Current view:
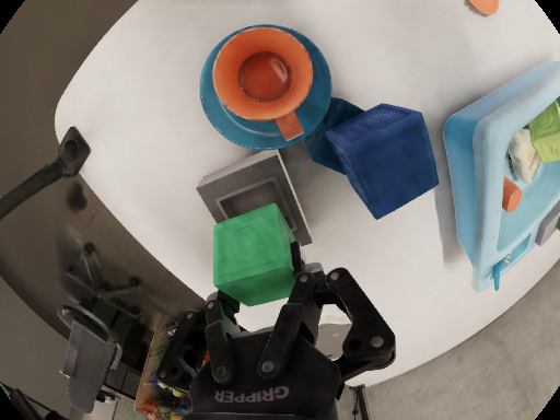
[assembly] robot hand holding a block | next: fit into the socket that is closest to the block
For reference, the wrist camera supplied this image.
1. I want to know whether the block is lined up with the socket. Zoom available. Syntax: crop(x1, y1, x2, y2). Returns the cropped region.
crop(180, 160, 350, 330)
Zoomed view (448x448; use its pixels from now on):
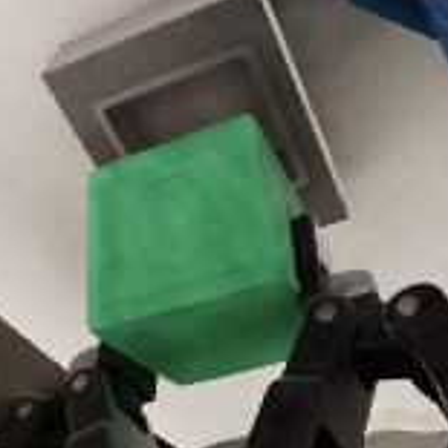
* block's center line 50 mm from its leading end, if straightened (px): [194, 303]
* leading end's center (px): [202, 190]
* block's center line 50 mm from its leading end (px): [220, 332]

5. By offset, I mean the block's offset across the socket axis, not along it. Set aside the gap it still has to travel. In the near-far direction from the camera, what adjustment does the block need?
Move it farther from the camera.
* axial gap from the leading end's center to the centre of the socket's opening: 34 mm
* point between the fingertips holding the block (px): [221, 259]
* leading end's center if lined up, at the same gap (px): [198, 200]

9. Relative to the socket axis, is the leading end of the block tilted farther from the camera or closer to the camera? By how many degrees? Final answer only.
closer, 16°

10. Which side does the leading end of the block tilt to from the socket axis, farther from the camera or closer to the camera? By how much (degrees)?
closer, 16°
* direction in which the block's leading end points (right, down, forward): [-0.16, -0.72, 0.67]

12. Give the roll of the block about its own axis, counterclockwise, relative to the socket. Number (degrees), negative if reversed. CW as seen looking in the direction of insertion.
0

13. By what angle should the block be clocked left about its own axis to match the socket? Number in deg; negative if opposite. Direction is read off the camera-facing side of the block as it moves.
0

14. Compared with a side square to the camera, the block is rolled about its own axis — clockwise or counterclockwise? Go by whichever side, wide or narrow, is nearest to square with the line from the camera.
counterclockwise

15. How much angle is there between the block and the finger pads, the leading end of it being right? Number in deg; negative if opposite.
0
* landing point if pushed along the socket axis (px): [206, 136]
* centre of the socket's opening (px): [203, 145]
